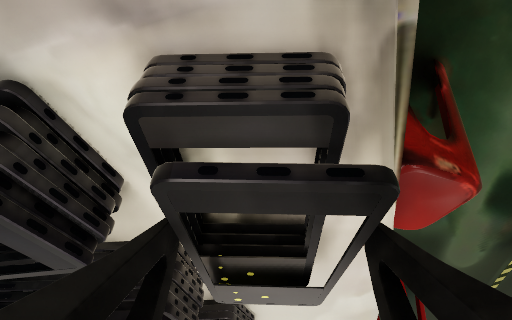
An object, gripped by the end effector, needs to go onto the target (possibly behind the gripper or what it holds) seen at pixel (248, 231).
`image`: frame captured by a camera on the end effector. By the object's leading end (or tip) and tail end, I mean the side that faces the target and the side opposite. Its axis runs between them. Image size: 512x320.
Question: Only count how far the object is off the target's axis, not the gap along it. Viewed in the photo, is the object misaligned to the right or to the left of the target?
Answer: Right
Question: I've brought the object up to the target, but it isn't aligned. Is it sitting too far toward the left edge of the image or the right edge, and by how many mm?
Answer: The right edge, 11.3 mm
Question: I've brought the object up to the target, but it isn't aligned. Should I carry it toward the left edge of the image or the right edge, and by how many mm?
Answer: The left edge, 11.3 mm
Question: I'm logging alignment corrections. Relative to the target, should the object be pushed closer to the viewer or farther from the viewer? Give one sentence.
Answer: It should be pushed closer to the viewer.
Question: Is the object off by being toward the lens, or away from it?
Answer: Away from the lens, 8.7 mm.
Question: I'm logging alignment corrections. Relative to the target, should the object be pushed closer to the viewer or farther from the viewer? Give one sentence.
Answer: It should be pushed closer to the viewer.
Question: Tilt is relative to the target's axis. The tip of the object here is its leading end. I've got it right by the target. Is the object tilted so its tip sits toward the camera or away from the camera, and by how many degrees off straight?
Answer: Tip toward the camera, 5°
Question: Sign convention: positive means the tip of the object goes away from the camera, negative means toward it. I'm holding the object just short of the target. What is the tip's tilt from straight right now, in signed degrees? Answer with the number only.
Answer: -5
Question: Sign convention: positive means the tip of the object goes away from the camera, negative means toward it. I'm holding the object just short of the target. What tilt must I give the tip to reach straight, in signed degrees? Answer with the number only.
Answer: 5
